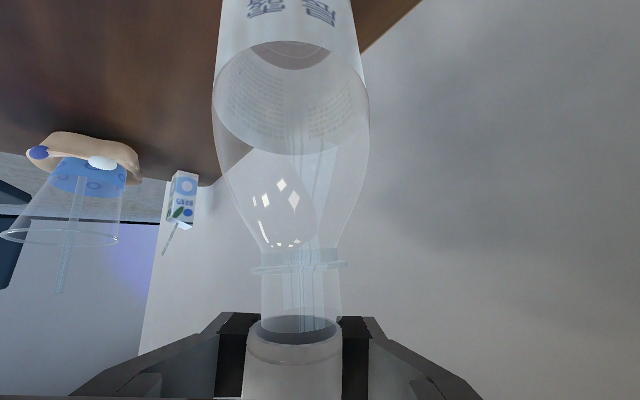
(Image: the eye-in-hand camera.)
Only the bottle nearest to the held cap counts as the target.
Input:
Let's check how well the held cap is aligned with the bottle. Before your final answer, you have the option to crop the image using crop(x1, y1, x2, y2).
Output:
crop(170, 200, 370, 400)
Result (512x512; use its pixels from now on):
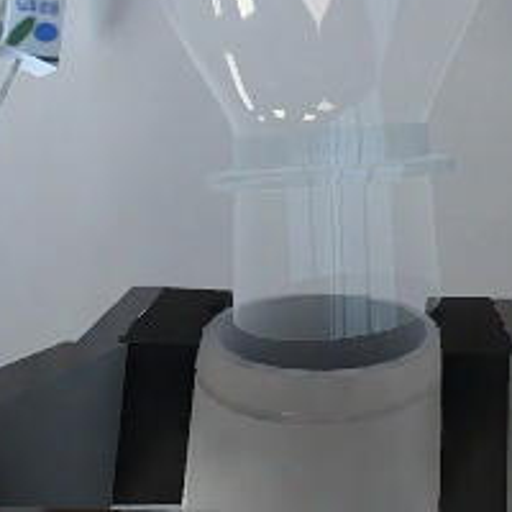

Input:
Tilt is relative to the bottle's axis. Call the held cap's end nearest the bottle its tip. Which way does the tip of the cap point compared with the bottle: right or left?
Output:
Right

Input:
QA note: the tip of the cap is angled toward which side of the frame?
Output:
Right

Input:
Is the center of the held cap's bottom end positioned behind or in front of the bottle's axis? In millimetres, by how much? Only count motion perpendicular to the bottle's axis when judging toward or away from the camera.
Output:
Hard to tell from this view: probably between 14 mm in front and 7 mm behind. I'd look again from closer, or from another side.
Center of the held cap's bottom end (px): (324, 324)
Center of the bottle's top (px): (334, 180)
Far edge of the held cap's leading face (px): (324, 291)
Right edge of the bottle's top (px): (451, 170)
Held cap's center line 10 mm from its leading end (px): (318, 415)
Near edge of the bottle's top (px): (337, 190)
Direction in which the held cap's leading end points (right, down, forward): [0.03, -0.96, 0.29]
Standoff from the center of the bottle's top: 18 mm
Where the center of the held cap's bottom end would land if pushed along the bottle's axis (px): (319, 179)
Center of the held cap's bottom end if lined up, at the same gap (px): (341, 334)
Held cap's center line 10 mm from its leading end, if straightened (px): (327, 414)
